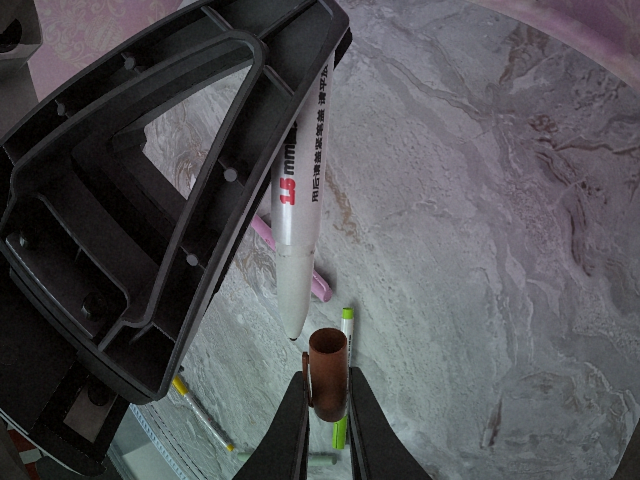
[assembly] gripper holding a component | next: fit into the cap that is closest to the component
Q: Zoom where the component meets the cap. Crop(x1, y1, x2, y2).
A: crop(200, 240, 380, 420)
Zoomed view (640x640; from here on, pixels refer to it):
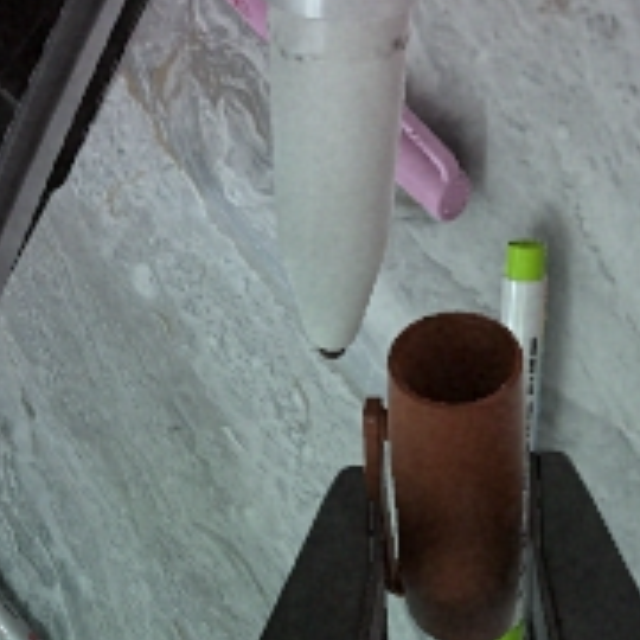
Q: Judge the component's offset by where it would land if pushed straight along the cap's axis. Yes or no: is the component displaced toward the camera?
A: Yes
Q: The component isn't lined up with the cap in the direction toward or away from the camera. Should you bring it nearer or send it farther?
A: Farther
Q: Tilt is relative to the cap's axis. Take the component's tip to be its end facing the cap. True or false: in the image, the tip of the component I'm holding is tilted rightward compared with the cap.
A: False
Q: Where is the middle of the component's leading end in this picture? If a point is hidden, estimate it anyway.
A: (331, 355)
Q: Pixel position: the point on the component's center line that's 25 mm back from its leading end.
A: (336, 77)
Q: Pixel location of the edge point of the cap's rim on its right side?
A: (515, 351)
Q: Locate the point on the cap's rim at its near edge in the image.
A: (461, 402)
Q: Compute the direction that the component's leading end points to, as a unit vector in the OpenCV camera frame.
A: [-0.07, 0.88, 0.47]
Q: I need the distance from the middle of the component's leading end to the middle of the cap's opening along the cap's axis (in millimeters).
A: 3 mm
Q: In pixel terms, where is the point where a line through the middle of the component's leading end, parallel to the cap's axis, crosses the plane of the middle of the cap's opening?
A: (335, 380)
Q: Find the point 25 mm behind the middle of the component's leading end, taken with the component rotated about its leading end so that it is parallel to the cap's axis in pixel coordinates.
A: (295, 77)
